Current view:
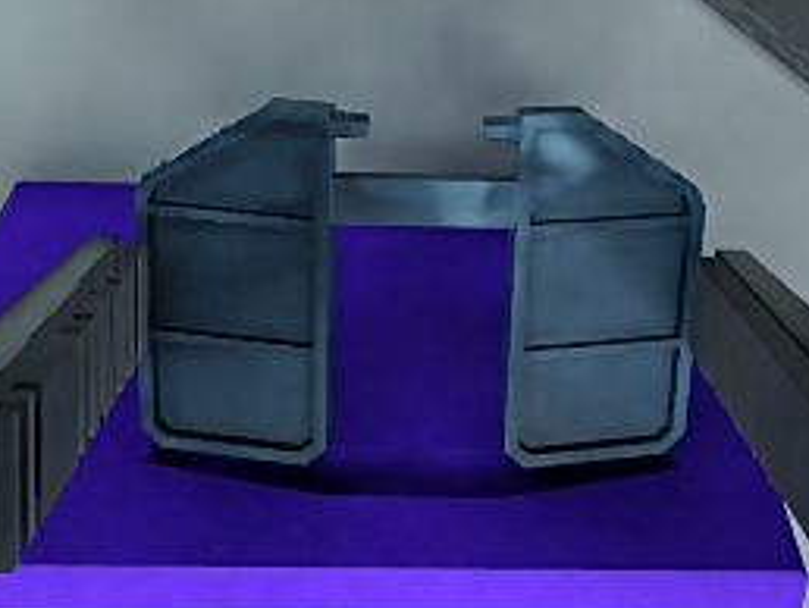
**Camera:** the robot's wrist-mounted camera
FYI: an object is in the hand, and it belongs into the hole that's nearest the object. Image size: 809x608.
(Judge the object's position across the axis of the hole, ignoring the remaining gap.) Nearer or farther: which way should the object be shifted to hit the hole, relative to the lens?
Farther
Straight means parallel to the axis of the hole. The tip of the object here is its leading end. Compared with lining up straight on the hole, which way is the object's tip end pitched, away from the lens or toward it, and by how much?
Toward the lens, 10°
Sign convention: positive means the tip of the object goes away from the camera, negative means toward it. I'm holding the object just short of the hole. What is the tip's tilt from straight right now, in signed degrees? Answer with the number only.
-10
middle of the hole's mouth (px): (415, 471)
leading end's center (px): (414, 452)
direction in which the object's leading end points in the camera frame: [-0.04, 0.96, 0.27]
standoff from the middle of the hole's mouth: 0.5 cm
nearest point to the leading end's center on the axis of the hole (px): (416, 437)
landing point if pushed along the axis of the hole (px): (413, 486)
